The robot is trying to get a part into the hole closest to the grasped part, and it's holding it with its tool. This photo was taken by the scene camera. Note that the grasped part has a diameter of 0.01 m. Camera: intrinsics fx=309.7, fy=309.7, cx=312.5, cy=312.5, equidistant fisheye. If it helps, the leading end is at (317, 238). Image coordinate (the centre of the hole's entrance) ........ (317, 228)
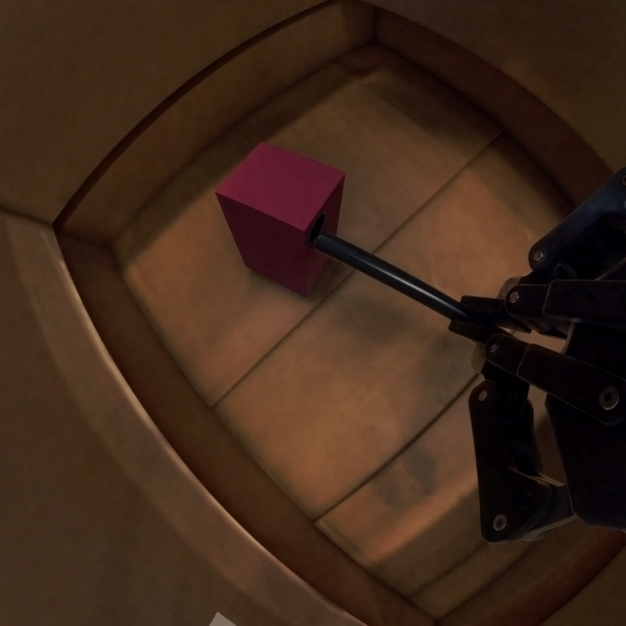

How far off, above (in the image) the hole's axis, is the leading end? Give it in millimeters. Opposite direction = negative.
-4.4
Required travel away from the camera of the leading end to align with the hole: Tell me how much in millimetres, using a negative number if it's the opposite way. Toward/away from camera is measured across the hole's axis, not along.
1.0
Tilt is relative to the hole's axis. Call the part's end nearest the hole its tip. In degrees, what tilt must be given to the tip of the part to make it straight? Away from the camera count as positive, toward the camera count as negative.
+11°
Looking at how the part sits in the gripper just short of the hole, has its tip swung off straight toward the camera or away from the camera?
Its tip has swung 11° toward the camera.
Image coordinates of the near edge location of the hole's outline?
(313, 226)
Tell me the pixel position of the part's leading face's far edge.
(318, 239)
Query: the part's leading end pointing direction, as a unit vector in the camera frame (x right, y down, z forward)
[-0.90, -0.43, -0.05]
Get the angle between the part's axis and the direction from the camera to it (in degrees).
88
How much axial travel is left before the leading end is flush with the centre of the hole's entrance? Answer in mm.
2.7 mm
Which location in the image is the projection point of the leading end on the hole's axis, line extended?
(322, 230)
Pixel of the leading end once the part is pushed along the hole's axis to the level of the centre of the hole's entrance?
(312, 236)
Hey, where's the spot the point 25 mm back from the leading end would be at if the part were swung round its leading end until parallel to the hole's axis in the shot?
(366, 263)
